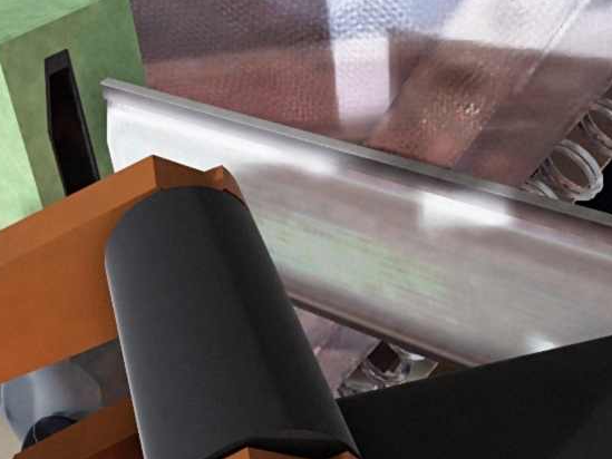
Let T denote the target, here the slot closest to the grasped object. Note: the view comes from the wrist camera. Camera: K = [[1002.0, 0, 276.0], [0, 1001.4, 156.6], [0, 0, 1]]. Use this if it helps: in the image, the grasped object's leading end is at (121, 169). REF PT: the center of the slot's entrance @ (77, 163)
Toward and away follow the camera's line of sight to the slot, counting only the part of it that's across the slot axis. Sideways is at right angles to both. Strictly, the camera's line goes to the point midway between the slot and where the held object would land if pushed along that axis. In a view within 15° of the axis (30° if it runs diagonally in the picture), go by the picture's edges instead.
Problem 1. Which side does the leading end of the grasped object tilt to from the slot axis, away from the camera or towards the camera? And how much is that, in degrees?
6 degrees towards
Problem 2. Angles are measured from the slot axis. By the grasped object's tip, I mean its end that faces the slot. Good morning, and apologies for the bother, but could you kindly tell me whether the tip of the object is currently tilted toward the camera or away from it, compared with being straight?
Toward
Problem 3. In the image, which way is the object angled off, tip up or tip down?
Tip down
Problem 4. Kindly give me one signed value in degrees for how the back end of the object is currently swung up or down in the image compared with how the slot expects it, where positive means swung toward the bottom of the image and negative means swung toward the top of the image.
-6°
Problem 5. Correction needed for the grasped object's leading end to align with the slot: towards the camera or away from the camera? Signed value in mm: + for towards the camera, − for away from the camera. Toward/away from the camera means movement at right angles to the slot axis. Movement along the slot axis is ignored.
-3.0
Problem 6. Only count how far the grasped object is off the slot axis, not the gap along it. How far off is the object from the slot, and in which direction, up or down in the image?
2.5 mm up
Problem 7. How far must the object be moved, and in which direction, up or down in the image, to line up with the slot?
2.5 mm down
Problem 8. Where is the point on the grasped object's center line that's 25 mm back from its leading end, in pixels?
(246, 212)
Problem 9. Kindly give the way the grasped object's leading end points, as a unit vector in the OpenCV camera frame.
[-0.80, -0.24, 0.56]
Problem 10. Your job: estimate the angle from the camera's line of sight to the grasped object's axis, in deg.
48
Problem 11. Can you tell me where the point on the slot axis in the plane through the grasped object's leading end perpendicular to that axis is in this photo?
(126, 190)
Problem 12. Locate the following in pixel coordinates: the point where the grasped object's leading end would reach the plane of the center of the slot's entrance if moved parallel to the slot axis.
(71, 143)
